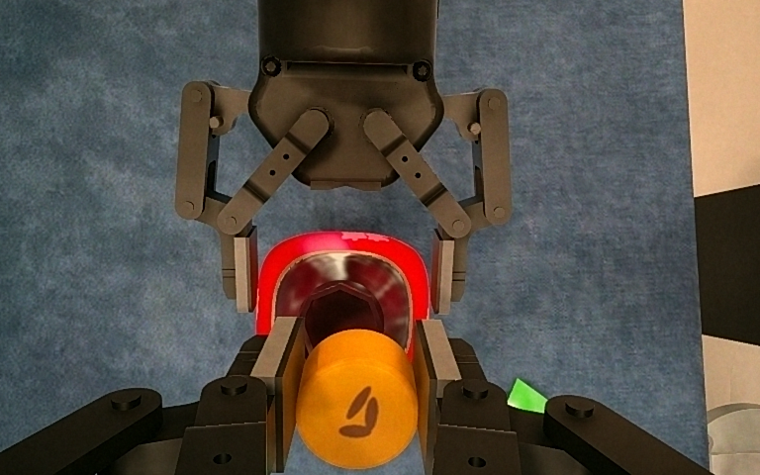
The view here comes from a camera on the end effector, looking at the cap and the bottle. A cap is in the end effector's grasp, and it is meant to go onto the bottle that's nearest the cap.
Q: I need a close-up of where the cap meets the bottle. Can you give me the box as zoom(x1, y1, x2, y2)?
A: zoom(190, 185, 480, 475)
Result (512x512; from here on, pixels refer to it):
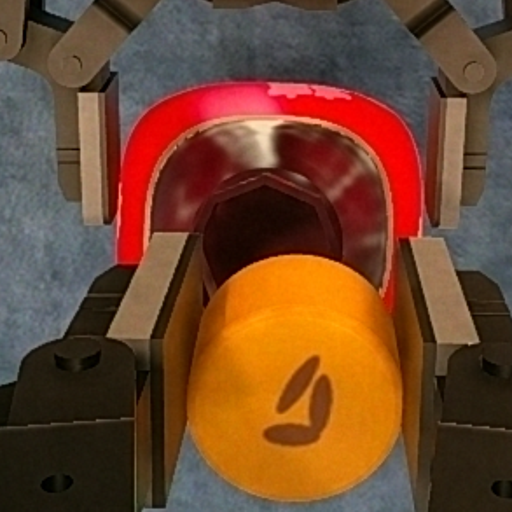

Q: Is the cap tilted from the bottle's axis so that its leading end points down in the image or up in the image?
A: up

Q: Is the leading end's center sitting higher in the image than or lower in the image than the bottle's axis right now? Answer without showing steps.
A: lower

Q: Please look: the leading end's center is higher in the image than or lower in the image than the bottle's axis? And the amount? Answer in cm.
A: 1.3 cm lower

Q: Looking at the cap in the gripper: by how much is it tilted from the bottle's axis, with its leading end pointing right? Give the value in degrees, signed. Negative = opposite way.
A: 0.8

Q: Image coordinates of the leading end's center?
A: (296, 346)

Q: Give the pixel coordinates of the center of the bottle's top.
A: (263, 255)

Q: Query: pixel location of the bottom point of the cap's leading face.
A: (296, 435)

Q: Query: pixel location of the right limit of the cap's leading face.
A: (396, 346)

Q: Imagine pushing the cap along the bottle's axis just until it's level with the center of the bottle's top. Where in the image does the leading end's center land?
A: (296, 339)

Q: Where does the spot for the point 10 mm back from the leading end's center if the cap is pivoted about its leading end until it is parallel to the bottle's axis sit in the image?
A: (297, 360)
